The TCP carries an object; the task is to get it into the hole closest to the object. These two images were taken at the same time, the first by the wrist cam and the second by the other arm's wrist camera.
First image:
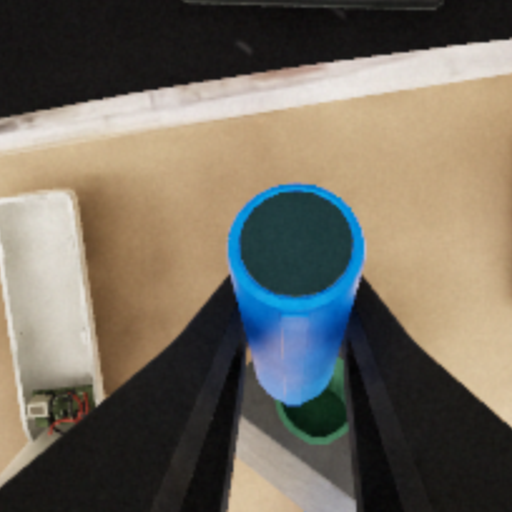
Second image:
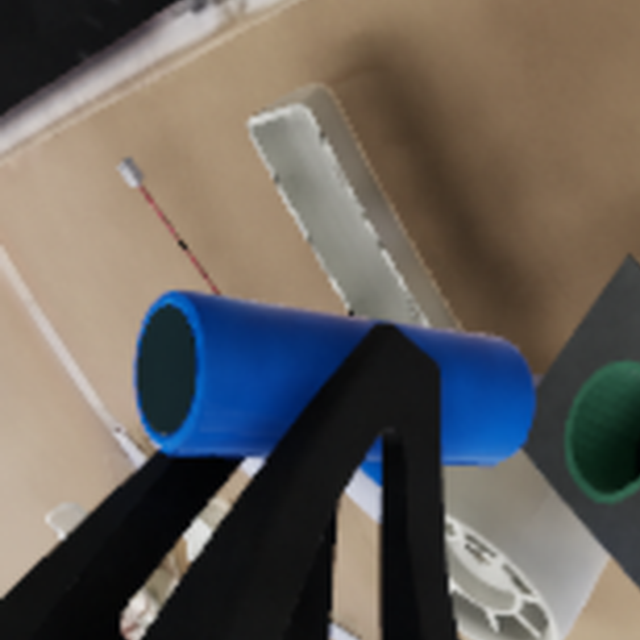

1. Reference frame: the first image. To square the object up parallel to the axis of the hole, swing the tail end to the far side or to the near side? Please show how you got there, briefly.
If it were straight, the object would be seen about 26° from end-on
It's seen about 13° from end-on
Its tail end leans 26 - 13 = 13° to the near side, so its leading end points to the far side
Answer: far side
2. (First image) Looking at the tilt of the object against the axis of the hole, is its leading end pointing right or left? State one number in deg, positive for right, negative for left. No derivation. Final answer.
-1
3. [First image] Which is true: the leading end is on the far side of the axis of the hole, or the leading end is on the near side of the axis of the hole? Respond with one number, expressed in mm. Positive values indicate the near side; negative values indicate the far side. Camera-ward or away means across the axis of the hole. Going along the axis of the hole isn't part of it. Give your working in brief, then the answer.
The first image: leading end at (294,359), hole at (317,394)
The second image: leading end at (496,401), hole at (615,431)
Let g be the gap along the axis, d the offset away from the first image's camera, and s the offset to the right in the first image
s ≈ -7.4 mm
In the first image it looks 7.5 mm out along the axis: 0.39 g + 0.92 d + 0.05 s = 7.5
In the second image it looks 22.8 mm out along the axis: 0.66 g + 0.13 d - 0.74 s = 22.8
Solving: g = 26.8 mm, d = -2.8 mm
Answer: 2.8
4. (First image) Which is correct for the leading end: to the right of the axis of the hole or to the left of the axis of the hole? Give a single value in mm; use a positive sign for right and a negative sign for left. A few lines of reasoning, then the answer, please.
Leading end at (294,359), hole at (317,394)
Gap along the axis ≈ 26.7 mm
Pushed straight in, it lands at (293,402)
Its miss has a component of 23.7 px left
Scale that way ≈ 3.19 px/mm
Offset = 23.7 / 3.19 = 7.4 mm
Answer: -7.4
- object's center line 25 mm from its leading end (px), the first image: (295,333)
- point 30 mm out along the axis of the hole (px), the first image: (322,345)
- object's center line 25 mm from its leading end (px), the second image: (398,393)
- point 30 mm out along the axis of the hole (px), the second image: (516,385)
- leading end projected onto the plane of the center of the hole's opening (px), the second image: (584,441)
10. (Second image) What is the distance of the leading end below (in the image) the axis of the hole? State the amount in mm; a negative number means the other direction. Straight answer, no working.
4.0
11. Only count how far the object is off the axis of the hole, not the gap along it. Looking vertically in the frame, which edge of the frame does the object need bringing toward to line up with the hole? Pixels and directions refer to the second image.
The top edge
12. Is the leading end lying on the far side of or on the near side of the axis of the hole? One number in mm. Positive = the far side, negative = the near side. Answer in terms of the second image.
6.9
